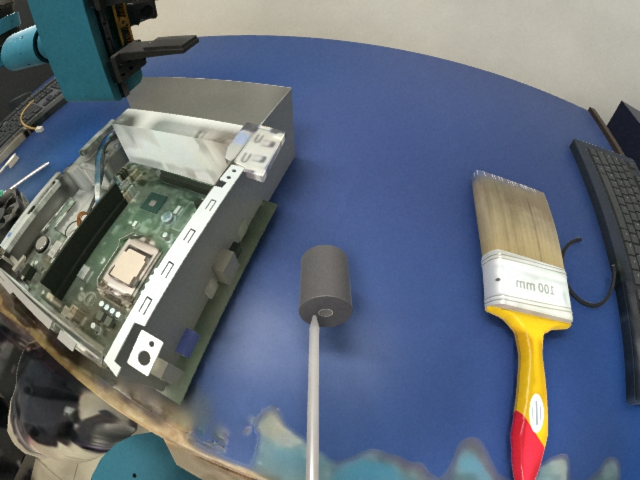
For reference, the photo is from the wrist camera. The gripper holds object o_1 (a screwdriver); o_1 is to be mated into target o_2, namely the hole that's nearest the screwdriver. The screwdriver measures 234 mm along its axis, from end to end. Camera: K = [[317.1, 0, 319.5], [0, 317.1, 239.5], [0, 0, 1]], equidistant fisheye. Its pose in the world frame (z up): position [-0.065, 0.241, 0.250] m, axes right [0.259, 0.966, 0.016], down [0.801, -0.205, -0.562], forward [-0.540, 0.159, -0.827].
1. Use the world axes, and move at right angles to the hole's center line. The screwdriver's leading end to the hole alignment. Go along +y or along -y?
+y

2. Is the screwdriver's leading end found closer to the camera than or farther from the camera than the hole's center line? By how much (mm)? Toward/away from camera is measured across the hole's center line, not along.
Closer, 0.6 mm

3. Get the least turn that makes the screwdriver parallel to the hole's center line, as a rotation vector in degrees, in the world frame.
[1, 5, 1]

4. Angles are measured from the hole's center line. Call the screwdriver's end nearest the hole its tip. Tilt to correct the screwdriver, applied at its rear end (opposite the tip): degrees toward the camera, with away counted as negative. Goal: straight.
-6°

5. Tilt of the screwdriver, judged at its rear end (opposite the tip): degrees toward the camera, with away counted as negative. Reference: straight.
6°

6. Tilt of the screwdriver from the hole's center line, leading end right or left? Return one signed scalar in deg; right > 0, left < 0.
1

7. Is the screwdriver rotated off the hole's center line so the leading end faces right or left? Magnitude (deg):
Right, 1 deg

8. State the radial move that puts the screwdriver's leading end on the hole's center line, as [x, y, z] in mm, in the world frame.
[2.0, 7.1, -0.4]

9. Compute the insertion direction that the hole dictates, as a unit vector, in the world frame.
[-0.93, 0.25, -0.25]

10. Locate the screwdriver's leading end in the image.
(314, 315)

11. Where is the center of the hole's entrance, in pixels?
(325, 312)

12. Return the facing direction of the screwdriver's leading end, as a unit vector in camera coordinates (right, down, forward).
[0.01, -0.58, 0.81]

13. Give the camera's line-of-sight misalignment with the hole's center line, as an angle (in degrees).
54 deg

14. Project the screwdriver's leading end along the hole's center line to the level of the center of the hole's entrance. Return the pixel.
(314, 312)
